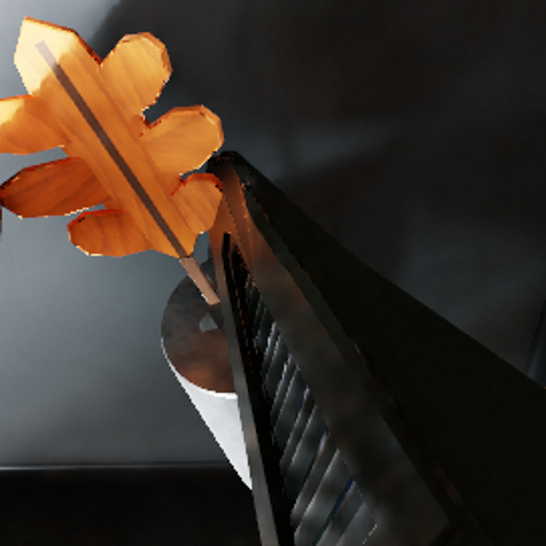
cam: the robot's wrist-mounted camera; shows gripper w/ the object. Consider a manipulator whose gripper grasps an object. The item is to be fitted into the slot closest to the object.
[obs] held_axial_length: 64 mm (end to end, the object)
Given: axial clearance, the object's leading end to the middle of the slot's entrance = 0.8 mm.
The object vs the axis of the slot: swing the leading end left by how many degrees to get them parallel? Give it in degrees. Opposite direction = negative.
4
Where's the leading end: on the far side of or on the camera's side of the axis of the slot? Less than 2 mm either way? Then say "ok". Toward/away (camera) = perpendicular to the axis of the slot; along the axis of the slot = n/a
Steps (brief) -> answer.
Leading end at (215, 299), slot at (238, 313)
Gap along the axis ≈ 0.8 mm
Pushed straight in, it lands at (216, 302)
Its miss has a component of 19.7 px away from the camera
Scale that way ≈ 4.61 px/mm
Offset = 19.7 / 4.61 = 4.3 mm
=> far side
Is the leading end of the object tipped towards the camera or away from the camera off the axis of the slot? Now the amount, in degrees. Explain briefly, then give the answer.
If it were straight, the object would be seen about 43° from end-on
It's seen about 41° from end-on
Its back end leans 43 - 41 = 2° towards the camera, so its leading end points away from the camera
=> away, 2°
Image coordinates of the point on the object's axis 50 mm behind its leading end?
(77, 95)
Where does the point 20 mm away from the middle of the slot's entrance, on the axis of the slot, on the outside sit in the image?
(195, 233)
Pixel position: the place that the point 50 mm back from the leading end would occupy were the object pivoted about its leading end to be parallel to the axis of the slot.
(94, 80)
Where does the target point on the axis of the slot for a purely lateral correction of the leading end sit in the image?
(236, 310)
